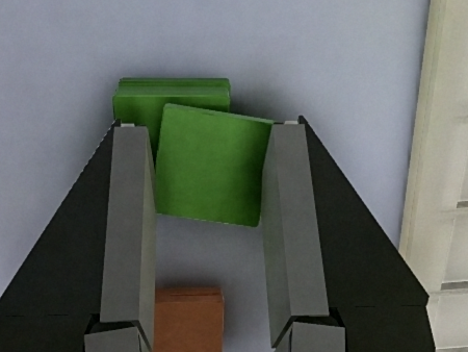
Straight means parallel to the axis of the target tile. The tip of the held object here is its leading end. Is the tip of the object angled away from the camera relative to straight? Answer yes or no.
yes
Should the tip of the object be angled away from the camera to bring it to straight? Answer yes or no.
no
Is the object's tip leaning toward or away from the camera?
It's leaning away from the camera.
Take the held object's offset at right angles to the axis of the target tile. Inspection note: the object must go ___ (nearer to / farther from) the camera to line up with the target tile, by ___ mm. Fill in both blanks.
Nearer to, 2.2 mm
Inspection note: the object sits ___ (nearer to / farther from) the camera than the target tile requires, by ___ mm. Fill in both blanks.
Farther from, 2.2 mm
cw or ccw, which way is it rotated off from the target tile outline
cw
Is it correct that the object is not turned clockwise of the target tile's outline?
No
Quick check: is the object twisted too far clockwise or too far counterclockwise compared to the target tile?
clockwise
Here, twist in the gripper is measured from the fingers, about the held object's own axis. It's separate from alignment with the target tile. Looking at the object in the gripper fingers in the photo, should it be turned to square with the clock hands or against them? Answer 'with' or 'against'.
against
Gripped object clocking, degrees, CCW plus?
-10°
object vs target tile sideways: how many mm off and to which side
9.2 mm, right
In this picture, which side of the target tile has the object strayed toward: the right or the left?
It has strayed toward the right.
